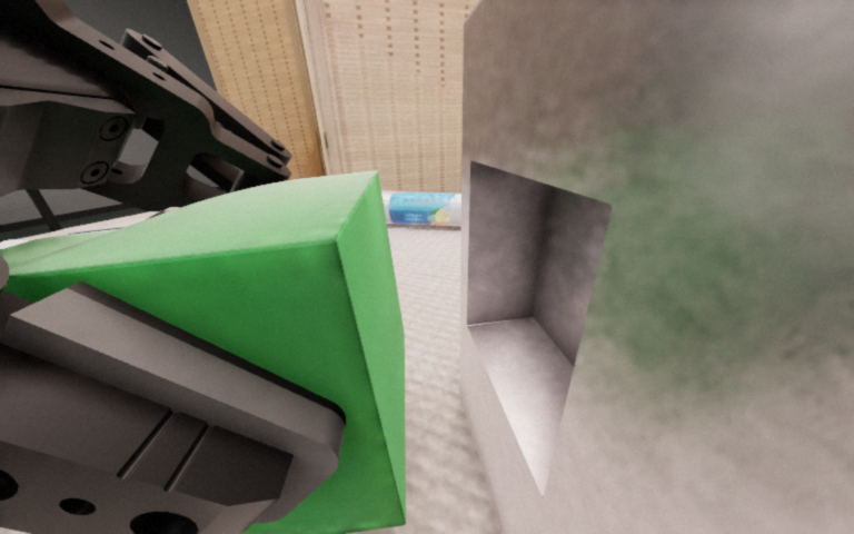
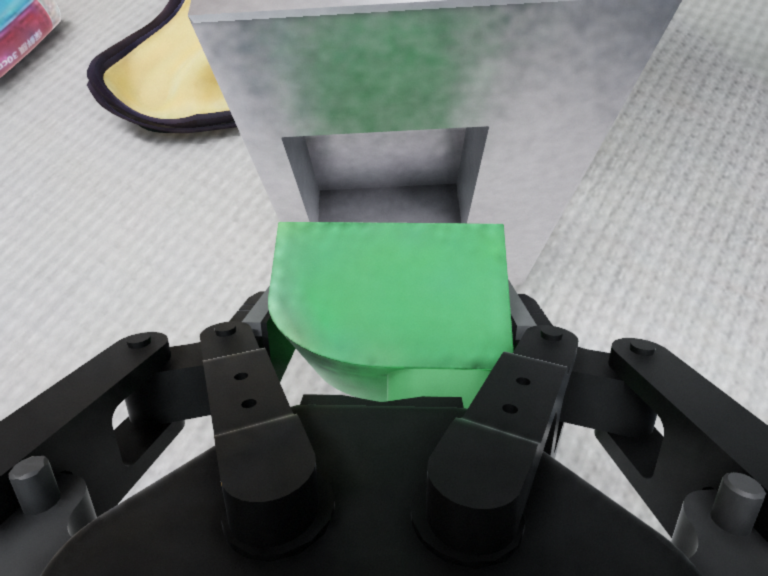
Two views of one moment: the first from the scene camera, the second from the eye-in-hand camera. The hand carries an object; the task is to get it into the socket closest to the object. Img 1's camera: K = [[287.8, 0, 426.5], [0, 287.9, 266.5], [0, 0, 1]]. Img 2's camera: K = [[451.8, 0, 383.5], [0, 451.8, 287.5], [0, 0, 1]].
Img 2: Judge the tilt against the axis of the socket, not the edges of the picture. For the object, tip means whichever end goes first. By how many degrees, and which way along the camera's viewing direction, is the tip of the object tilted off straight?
3° toward the camera

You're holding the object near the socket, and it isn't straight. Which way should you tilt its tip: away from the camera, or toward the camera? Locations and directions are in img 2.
away

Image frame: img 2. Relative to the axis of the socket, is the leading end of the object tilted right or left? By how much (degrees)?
right, 4°

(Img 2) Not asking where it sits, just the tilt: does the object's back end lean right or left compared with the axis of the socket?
left

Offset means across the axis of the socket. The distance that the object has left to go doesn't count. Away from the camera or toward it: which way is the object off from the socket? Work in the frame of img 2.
away
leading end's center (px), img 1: (389, 313)
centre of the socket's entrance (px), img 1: (499, 297)
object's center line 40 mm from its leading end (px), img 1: (233, 332)
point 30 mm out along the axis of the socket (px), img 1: (388, 310)
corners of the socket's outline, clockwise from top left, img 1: (470, 160), (612, 204), (542, 498), (466, 325)
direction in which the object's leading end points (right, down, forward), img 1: [0.99, -0.12, 0.03]
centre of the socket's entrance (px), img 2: (387, 196)
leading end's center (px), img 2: (392, 269)
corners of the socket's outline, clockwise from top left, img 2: (280, 137), (489, 126), (463, 237), (317, 244)
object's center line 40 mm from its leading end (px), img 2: (388, 387)
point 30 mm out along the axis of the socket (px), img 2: (391, 268)
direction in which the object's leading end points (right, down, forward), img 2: [0.03, -0.93, 0.37]
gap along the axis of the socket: 30 mm
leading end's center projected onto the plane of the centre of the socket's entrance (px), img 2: (388, 197)
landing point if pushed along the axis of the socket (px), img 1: (500, 301)
